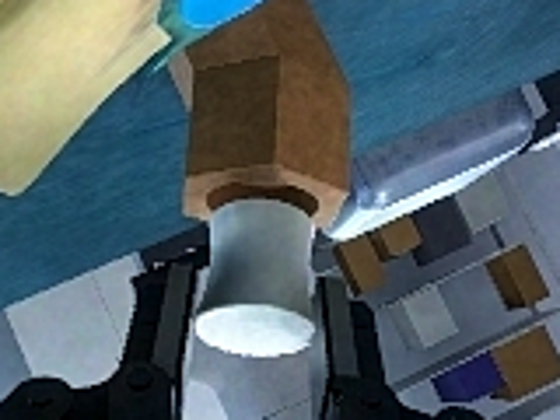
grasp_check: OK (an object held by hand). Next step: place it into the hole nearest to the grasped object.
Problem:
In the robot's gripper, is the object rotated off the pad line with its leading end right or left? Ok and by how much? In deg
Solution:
0°

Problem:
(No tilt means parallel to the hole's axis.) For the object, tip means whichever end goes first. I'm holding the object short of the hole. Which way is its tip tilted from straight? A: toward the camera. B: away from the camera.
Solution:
B

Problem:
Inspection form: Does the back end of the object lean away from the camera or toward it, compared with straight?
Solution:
The back end leans 10° toward the camera.

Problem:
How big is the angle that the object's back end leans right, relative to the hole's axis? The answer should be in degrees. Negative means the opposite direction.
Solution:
-1

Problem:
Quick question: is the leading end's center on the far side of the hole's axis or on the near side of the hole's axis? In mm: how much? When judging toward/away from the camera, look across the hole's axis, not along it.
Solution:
Unclear from this view: somewhere between 13.0 mm to the near side and 2.0 mm to the near side. A closer look or another angle would help.
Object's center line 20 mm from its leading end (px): (257, 294)
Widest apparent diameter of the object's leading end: 105 px
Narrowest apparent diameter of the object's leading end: 55 px
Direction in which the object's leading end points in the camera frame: [0.05, -0.88, 0.48]
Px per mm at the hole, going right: 3.6
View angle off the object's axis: 58°
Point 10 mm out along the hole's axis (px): (260, 238)
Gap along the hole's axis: 9.1 mm
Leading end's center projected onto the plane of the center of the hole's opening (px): (263, 197)
